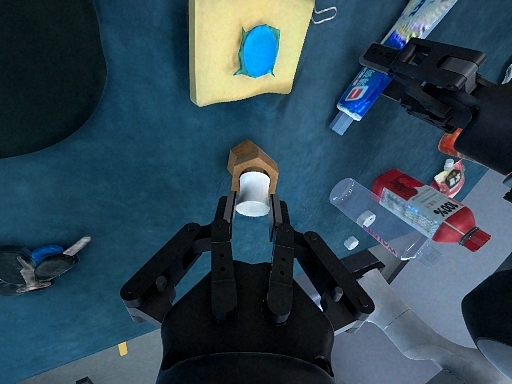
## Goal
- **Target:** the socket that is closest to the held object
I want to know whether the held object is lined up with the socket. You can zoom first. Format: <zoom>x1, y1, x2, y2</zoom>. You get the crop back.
<zoom>220, 130, 320, 230</zoom>
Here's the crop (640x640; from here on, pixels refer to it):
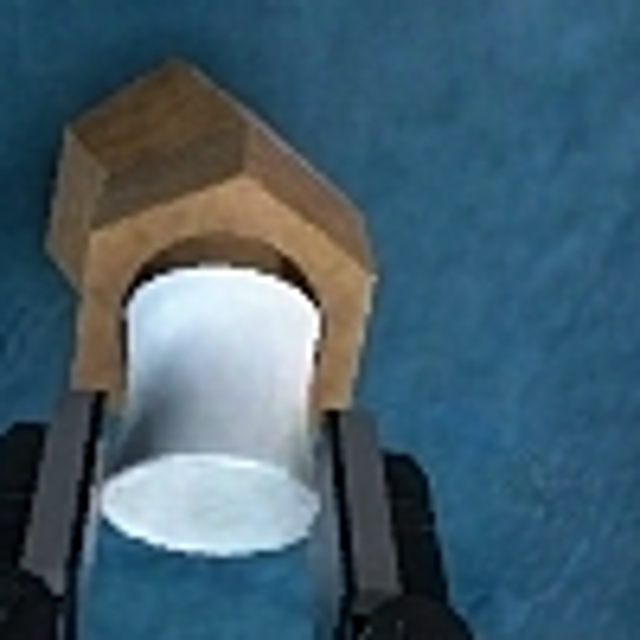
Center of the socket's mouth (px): [220, 330]
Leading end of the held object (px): [222, 321]
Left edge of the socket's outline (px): [117, 325]
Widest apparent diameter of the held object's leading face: 192 px
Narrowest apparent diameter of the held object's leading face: 101 px
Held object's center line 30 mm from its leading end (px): [210, 507]
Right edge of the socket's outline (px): [323, 336]
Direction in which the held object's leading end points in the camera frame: [0.05, -0.88, 0.48]
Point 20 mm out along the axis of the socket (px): [217, 383]

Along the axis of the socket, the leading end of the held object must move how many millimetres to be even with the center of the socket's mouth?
Unclear at this size: about 6 to 29 mm. A closer look would help.
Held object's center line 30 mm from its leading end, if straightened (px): [218, 406]
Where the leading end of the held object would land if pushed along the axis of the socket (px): [224, 299]
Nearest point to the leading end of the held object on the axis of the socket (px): [219, 353]

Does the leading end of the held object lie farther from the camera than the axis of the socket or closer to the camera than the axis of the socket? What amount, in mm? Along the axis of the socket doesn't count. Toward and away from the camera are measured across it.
Closer, 5.2 mm

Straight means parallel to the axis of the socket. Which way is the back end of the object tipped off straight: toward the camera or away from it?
The back end is tipped away from the camera.

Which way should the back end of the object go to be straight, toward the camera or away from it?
Toward the camera, by 37°.

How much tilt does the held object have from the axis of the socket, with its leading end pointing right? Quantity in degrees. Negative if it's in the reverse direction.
1

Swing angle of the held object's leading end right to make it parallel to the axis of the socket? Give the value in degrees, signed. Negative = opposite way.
-1
